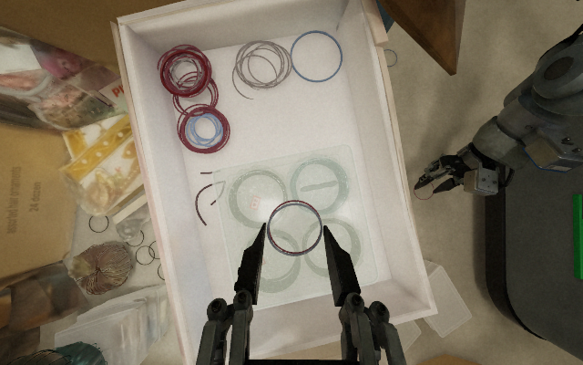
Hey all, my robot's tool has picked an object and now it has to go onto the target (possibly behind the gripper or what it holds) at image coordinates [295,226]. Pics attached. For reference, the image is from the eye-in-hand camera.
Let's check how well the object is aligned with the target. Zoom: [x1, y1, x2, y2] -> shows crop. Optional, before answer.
[90, 15, 440, 365]
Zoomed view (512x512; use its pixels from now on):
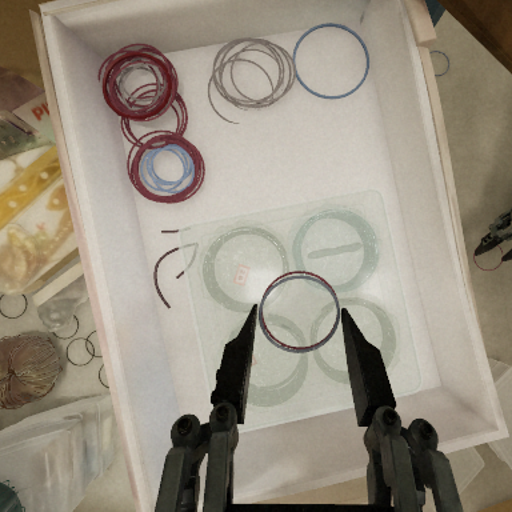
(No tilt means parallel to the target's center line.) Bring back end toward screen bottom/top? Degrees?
Toward screen top, 10.5°
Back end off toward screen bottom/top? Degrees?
Toward screen bottom, 10.5°
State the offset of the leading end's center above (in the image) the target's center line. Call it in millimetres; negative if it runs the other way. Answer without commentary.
0
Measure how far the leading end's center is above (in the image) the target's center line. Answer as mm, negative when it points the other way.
0
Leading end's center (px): [299, 314]
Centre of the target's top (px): [300, 309]
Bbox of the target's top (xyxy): [174, 184, 427, 439]
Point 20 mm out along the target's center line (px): [302, 315]
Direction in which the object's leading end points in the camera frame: [-0.05, -0.15, 0.99]
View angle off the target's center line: 11.7 degrees
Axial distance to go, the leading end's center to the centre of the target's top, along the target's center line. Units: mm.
Can't tell exactly from nearly end-on: probably 12 to 32 mm. A look from the side would settle it.
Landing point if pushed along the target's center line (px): [298, 308]
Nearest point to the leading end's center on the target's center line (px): [302, 315]
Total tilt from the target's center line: 10.6 degrees
